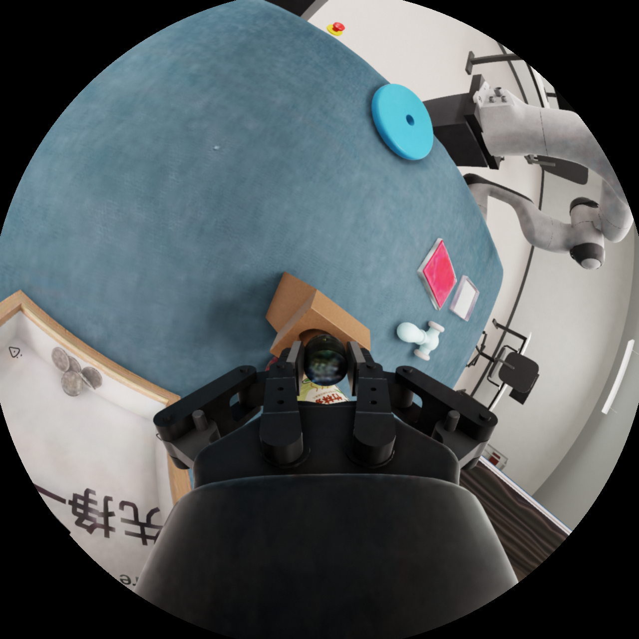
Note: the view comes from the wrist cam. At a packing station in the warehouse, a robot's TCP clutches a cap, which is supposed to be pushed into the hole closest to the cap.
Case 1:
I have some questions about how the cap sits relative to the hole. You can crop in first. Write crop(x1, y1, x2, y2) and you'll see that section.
crop(280, 300, 380, 400)
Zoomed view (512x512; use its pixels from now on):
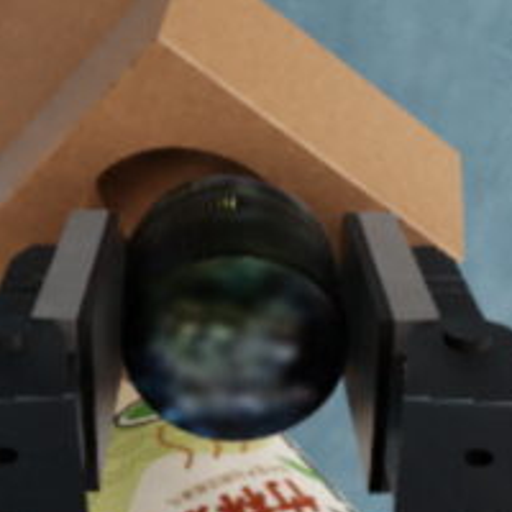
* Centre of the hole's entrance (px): (189, 241)
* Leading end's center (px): (230, 267)
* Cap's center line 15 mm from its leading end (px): (233, 330)
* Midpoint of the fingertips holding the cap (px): (232, 297)
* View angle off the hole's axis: 42.9 degrees
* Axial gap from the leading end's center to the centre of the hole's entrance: 7 mm
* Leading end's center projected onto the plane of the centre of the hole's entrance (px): (236, 235)
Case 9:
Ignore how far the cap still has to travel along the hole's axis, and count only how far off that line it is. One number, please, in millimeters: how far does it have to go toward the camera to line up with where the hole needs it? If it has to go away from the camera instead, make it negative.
-3 mm
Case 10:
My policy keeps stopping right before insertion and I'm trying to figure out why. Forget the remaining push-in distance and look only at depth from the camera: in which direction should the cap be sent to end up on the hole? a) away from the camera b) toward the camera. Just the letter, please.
a
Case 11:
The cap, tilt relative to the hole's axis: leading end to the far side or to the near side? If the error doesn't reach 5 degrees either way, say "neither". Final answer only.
Far side
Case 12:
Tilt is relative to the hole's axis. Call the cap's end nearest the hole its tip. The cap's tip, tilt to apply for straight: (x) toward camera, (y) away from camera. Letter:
x
